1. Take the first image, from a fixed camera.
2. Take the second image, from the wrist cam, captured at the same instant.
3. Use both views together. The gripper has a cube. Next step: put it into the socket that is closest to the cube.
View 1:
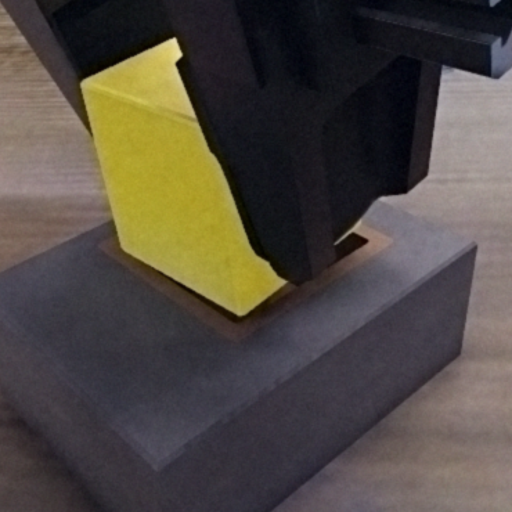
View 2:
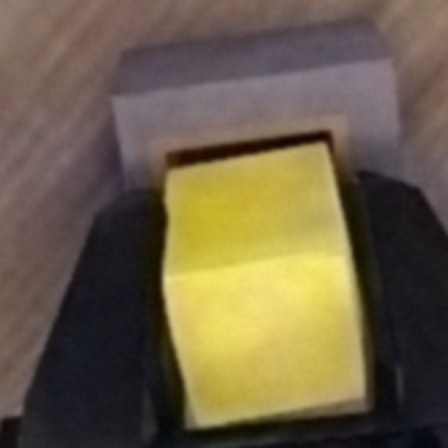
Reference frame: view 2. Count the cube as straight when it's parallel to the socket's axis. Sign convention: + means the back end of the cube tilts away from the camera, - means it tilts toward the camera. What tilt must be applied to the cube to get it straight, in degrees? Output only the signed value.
-4.1
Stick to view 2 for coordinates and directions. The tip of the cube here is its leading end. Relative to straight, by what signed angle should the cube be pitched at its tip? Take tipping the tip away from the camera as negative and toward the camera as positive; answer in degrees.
-4.1°
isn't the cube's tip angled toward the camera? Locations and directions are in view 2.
yes
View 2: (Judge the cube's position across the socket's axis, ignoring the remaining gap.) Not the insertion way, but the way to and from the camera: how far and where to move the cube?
1 mm closer to the camera
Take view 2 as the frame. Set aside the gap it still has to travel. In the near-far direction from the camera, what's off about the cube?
It's too far from the camera.
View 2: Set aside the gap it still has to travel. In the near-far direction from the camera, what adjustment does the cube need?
Move it nearer the camera.
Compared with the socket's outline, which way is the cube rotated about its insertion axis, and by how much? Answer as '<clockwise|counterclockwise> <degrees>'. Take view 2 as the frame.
counterclockwise 3.3
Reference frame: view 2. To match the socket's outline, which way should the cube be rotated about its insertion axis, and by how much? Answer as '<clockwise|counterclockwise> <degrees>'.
clockwise 3.3
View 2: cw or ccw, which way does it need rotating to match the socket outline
cw
